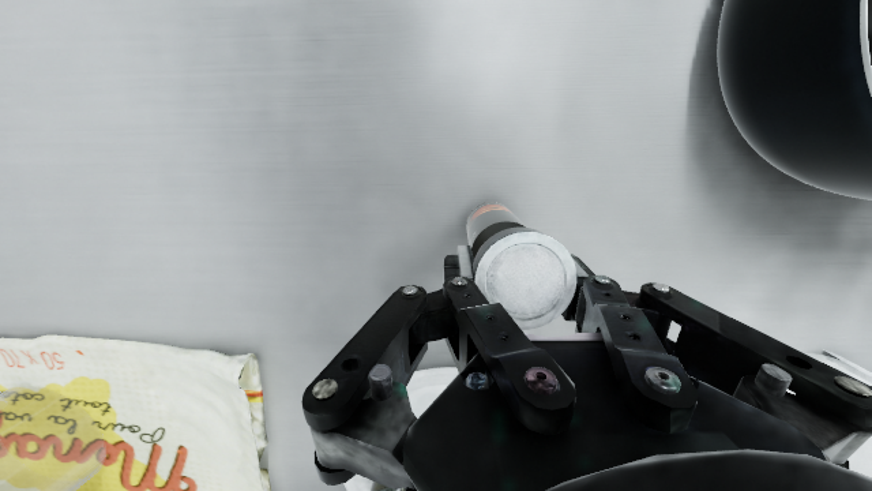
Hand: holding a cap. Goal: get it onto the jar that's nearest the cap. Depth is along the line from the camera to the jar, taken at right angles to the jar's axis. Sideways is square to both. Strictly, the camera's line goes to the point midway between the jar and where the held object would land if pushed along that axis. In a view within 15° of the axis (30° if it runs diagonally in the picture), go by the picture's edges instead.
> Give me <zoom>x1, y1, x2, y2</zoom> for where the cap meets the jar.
<zoom>410, 170, 610, 370</zoom>
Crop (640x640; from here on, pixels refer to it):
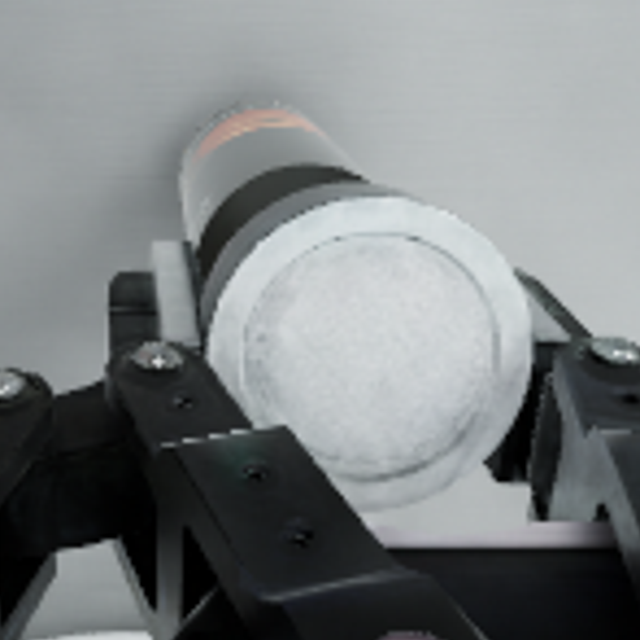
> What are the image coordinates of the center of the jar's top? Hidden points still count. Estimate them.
(304, 273)
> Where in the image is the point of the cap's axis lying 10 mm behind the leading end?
(364, 353)
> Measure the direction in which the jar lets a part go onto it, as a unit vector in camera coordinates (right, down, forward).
[0.06, -0.26, 0.96]
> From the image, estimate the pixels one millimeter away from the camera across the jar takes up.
5.3
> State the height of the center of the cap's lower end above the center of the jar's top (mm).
49.7 mm
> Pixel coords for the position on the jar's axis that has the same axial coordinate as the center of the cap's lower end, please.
(356, 377)
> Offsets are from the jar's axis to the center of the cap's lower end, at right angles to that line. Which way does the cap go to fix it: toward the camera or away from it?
Away from the camera, 6.8 mm.
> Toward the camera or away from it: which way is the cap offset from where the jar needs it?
Toward
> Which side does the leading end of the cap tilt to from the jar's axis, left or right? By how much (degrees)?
left, 5°
